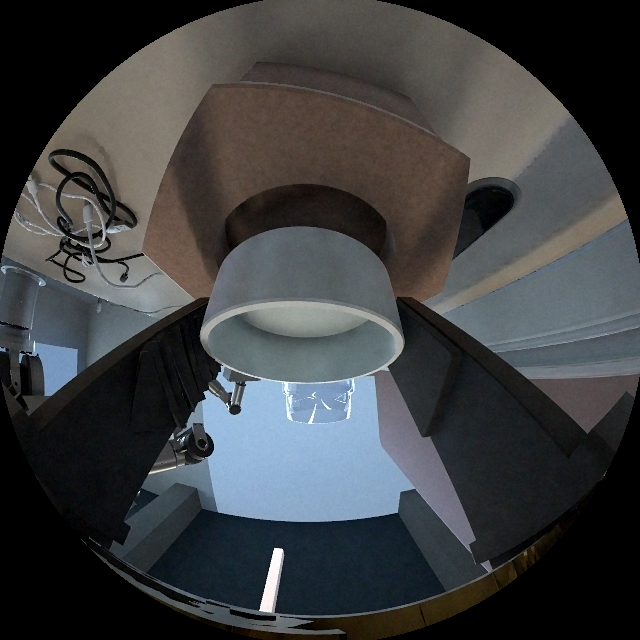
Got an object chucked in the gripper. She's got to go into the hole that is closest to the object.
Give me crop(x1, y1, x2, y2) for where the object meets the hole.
crop(140, 110, 480, 450)
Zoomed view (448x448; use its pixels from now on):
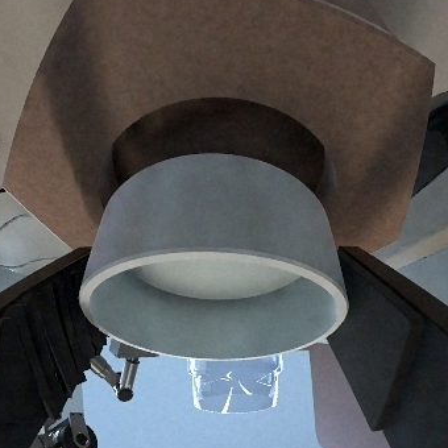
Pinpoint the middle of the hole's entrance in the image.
[217, 206]
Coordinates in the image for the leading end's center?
[215, 243]
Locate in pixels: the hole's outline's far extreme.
[215, 268]
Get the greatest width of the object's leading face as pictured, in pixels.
223 px
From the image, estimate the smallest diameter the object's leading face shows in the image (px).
143 px
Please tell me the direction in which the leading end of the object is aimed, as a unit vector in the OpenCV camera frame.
[-0.01, -0.86, 0.51]
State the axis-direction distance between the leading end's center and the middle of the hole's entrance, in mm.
8.1 mm
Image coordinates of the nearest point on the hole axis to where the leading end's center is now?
[216, 227]
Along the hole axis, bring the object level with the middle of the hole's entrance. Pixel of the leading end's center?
[215, 222]
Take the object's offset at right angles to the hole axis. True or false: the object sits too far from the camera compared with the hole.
True
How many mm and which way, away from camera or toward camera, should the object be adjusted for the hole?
7.5 mm toward the camera.
